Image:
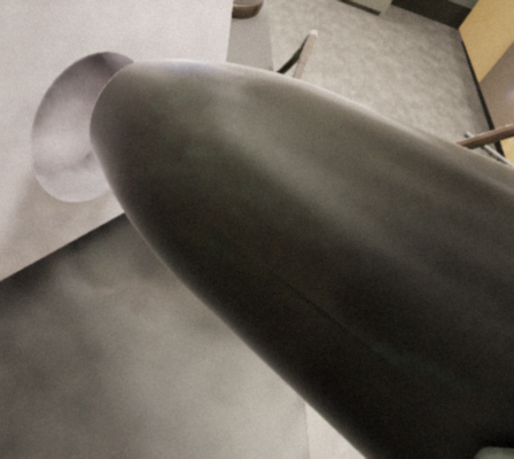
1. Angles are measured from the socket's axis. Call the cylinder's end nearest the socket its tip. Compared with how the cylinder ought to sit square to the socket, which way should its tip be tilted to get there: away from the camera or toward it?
Toward it
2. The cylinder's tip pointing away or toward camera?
away
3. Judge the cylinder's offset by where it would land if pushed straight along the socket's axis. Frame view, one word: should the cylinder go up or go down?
down
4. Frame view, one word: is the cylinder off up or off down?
up
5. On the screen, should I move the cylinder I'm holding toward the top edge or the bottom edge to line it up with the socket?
bottom
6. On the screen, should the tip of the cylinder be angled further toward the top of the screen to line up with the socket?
No
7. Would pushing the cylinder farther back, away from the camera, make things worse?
No
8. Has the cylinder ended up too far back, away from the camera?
No
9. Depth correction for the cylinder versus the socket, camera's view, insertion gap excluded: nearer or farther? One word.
farther
